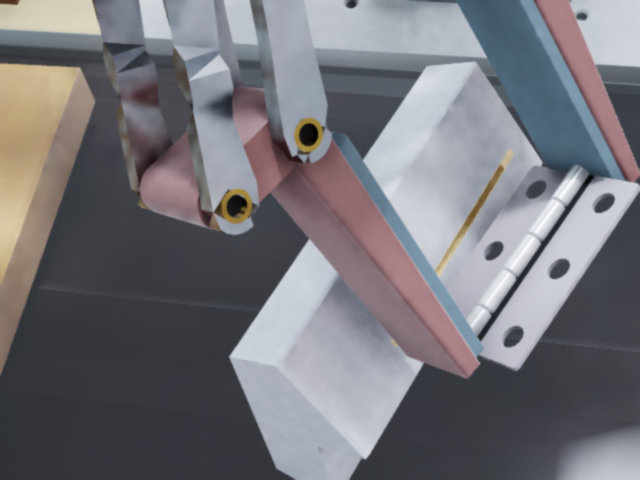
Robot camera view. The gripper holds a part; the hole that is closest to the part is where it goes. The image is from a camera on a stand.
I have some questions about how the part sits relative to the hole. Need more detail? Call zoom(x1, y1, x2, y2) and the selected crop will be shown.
zoom(310, 60, 640, 390)
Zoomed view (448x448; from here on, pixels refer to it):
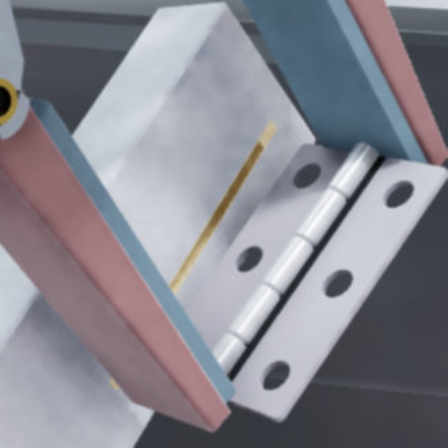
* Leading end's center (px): (227, 254)
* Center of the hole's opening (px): (197, 249)
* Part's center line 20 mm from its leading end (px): (308, 277)
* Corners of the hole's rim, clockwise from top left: (258, 140), (264, 148), (131, 366), (124, 358)
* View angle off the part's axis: 42°
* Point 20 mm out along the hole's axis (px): (287, 255)
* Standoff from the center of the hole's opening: 6.5 mm
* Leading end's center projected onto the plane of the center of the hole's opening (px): (198, 252)
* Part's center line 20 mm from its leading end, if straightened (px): (321, 260)

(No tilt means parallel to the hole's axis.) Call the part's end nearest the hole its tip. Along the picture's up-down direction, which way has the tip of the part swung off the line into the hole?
Upward

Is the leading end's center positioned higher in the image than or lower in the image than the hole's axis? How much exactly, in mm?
0.6 mm lower

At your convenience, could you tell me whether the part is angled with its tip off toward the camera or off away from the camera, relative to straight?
Away

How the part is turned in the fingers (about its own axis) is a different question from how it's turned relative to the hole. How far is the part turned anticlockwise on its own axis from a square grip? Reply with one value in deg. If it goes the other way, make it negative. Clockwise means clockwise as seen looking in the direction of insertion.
9

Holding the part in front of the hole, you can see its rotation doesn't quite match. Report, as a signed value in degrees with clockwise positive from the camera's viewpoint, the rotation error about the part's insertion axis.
-4 degrees
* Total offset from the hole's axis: 0.7 mm
